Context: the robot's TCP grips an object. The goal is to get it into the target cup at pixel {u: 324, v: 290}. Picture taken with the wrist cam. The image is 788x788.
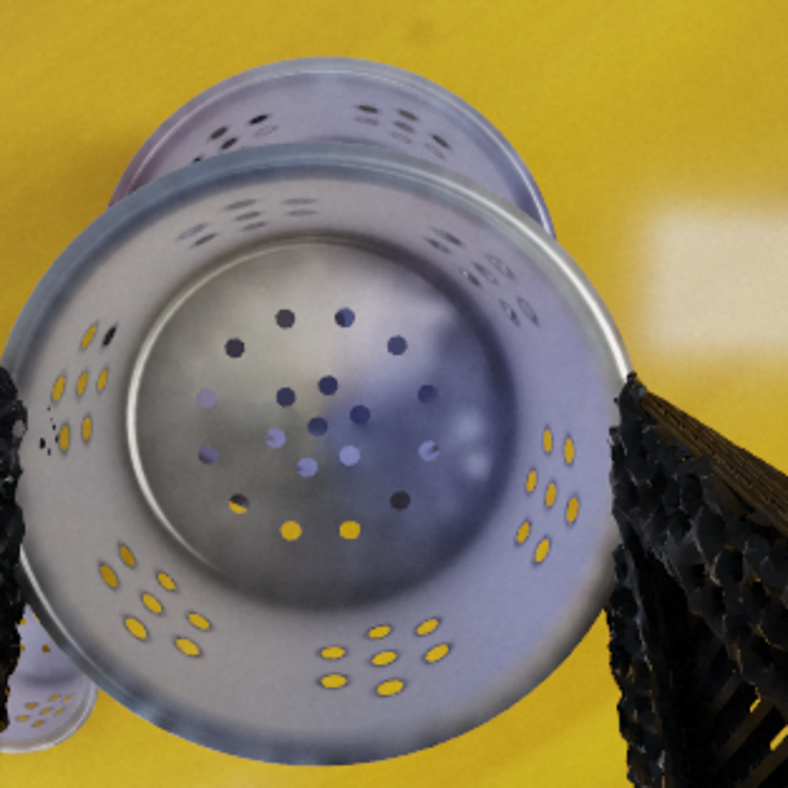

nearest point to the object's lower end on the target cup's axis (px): (322, 291)
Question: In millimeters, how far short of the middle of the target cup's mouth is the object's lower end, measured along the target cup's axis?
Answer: Hard to tell from nearly end-on: probably 1 to 15 mm. A side view would settle it.
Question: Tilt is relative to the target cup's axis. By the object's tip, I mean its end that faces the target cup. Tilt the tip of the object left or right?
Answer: Right
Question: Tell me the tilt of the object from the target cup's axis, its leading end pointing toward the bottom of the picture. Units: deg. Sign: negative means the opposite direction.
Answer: 1
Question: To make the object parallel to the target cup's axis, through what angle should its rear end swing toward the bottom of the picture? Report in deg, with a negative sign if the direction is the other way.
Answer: 1
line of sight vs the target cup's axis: 4°
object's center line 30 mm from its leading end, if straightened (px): (297, 474)
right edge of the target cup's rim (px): (546, 287)
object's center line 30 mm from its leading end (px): (315, 469)
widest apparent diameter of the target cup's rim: 434 px
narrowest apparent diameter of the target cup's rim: 427 px
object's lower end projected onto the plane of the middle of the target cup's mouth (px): (319, 421)
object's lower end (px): (317, 426)
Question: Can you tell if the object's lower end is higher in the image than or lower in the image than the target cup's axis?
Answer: lower
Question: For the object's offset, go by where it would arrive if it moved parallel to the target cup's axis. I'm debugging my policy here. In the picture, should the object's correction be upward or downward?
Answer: Upward
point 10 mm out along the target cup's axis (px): (319, 292)
